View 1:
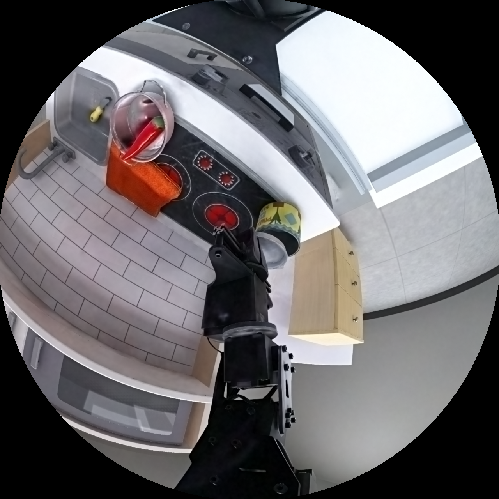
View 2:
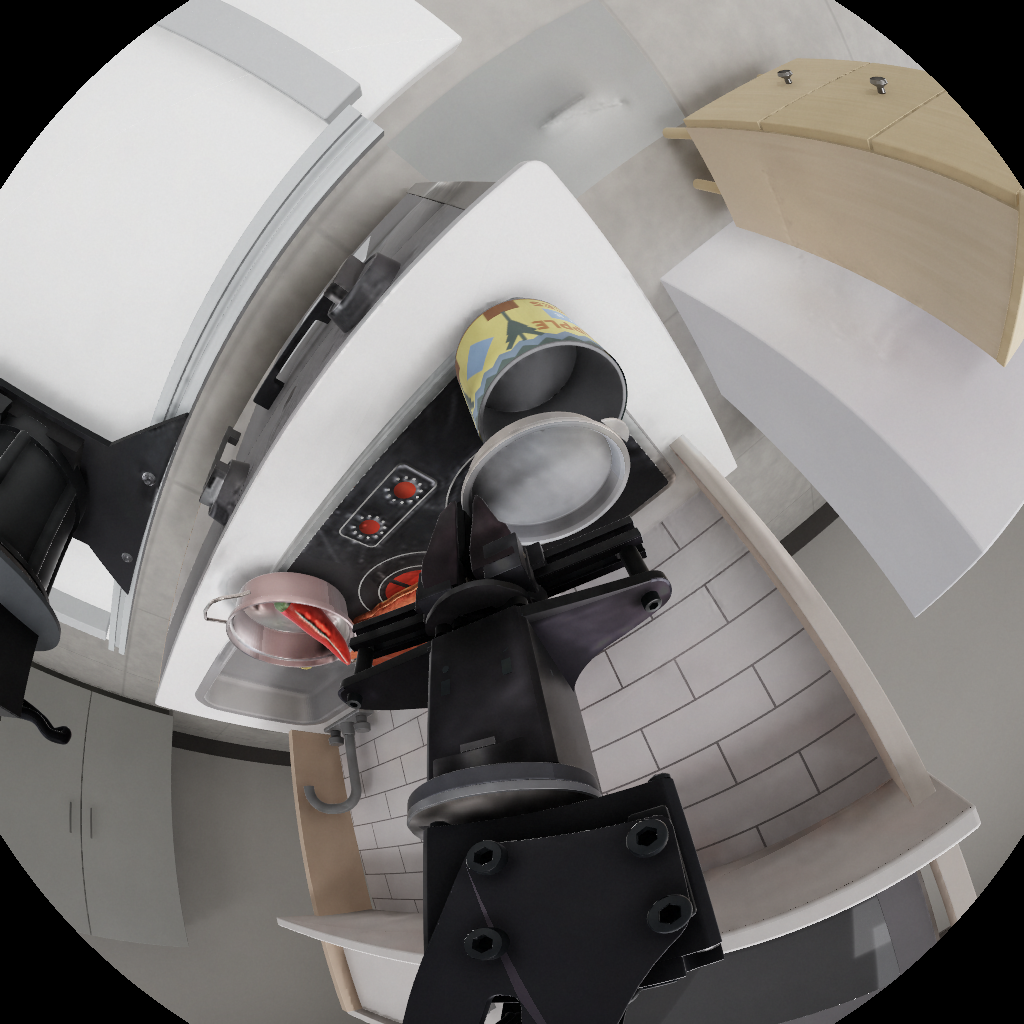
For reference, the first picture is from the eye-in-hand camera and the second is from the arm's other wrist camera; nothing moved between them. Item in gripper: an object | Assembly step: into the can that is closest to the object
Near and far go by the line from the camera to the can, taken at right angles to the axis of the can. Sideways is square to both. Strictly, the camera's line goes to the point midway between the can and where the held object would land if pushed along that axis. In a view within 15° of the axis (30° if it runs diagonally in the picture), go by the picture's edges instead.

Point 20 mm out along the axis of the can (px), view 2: (576, 443)

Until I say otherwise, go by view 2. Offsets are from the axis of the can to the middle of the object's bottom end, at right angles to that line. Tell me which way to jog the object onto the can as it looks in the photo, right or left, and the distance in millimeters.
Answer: Right, 16.3 millimeters

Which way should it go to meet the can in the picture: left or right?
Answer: Right
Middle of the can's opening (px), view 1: (276, 244)
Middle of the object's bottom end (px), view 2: (542, 473)
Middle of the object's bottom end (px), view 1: (262, 248)
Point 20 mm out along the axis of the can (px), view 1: (274, 257)

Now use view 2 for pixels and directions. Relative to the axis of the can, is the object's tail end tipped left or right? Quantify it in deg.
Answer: 3° left

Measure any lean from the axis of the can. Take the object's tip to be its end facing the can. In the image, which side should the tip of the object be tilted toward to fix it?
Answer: Left
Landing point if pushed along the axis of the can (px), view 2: (529, 448)

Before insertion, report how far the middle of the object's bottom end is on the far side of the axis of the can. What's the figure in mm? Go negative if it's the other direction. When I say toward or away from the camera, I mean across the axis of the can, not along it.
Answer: +8.5

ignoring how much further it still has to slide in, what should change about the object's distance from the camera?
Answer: make it closer

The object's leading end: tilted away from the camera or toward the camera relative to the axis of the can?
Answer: Toward
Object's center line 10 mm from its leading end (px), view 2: (549, 492)
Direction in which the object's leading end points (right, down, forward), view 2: [-0.23, -0.74, 0.63]
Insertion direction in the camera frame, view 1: [0.22, -0.80, 0.56]
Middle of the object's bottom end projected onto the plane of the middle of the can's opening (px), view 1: (264, 238)
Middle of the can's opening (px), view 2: (556, 414)

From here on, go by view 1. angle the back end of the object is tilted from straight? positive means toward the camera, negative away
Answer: +2°

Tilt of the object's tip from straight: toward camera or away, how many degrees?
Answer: Away, 2°

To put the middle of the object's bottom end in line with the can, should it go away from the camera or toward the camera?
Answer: Away
